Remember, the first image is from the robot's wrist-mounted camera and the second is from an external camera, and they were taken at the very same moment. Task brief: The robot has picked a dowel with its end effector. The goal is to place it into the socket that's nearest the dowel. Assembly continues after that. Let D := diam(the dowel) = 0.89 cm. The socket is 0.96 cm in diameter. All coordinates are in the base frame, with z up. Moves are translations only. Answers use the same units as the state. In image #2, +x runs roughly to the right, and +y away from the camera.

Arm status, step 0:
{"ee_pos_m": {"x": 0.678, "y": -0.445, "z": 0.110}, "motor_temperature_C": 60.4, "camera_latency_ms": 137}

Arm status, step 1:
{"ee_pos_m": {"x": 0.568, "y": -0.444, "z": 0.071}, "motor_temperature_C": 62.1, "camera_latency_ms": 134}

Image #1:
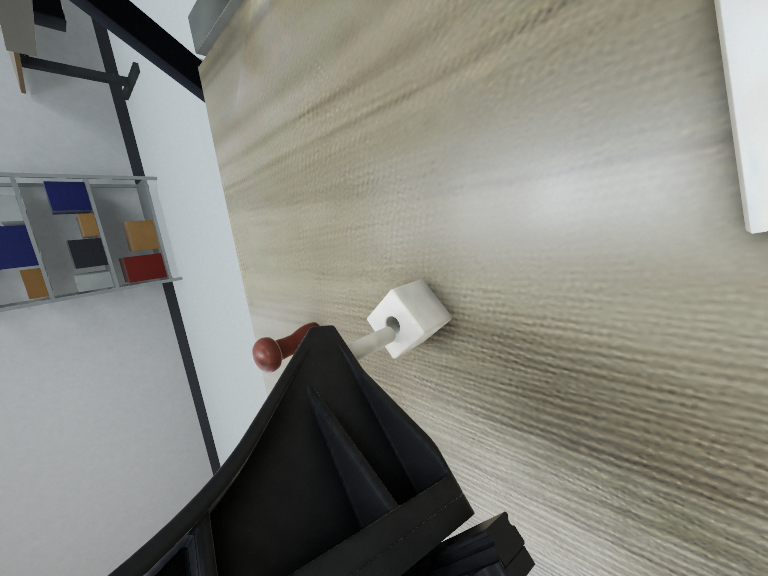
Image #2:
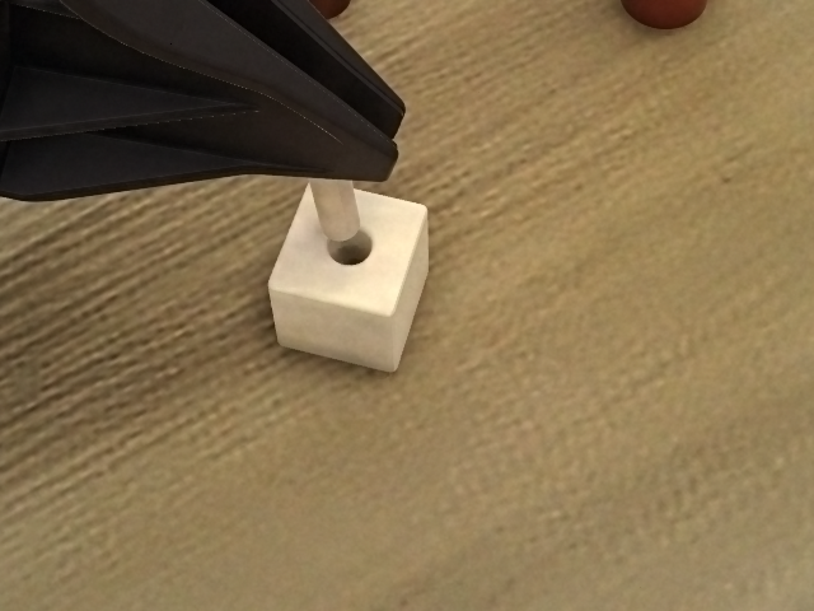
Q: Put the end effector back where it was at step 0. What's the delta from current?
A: {"x": 0.110, "y": -0.001, "z": 0.039}
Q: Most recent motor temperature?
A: 62.1 C
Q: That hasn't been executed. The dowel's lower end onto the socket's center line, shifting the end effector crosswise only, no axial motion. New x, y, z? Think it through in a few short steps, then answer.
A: Now at {"x": 0.568, "y": -0.444, "z": 0.071}
Move by {"x": 0.002, "y": -0.004, "z": 0.000}
x: 0.568 + 0.002 = 0.570
y: -0.444 - 0.004 = -0.448
z: 0.071 + 0.000 = 0.071
So: {"x": 0.570, "y": -0.448, "z": 0.071}
